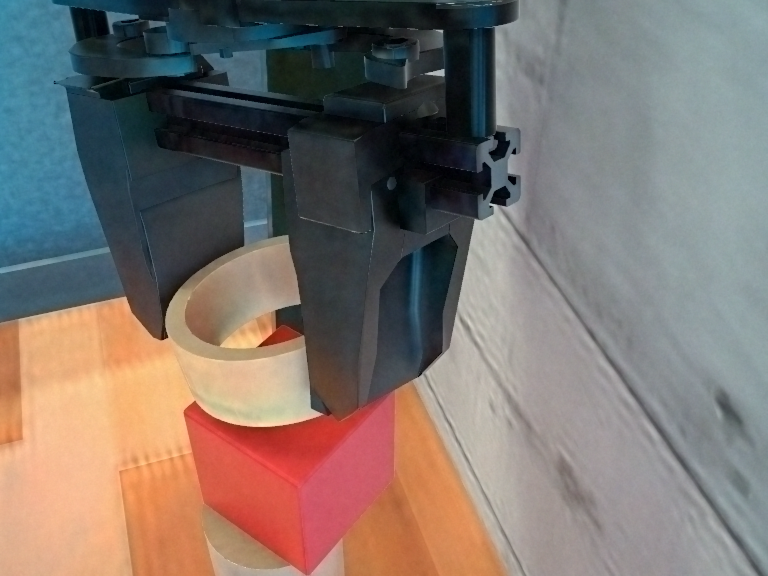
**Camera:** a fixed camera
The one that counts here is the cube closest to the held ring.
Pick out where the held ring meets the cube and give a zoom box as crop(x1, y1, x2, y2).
crop(50, 166, 460, 576)
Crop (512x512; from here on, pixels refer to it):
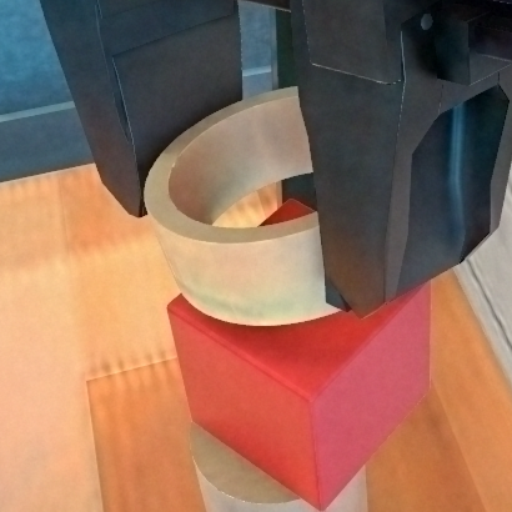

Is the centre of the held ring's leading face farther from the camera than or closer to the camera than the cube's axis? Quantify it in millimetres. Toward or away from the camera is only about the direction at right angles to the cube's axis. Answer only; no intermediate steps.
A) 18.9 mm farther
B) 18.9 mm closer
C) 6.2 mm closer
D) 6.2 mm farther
D

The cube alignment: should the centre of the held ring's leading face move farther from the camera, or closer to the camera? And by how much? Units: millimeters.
closer, 6.2 mm

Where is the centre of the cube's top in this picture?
(300, 289)

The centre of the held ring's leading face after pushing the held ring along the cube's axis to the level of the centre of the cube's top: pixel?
(306, 258)

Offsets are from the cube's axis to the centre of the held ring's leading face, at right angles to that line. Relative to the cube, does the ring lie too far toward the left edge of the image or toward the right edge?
It lies too far toward the right edge.

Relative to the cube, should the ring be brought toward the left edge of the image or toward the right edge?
It should be brought toward the left edge.

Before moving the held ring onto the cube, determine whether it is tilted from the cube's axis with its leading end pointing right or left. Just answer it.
right

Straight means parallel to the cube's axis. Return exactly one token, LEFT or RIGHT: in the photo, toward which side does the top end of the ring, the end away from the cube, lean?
LEFT

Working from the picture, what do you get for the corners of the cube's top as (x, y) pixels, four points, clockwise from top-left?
(162, 304), (291, 194), (434, 273), (310, 403)

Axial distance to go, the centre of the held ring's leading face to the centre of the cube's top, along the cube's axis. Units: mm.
5.5 mm

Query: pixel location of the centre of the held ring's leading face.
(303, 234)

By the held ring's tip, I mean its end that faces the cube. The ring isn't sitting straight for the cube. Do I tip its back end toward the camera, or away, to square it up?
Toward

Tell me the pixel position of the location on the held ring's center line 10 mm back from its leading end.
(287, 182)

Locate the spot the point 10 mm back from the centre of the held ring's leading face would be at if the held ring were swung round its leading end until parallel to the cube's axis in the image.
(298, 188)
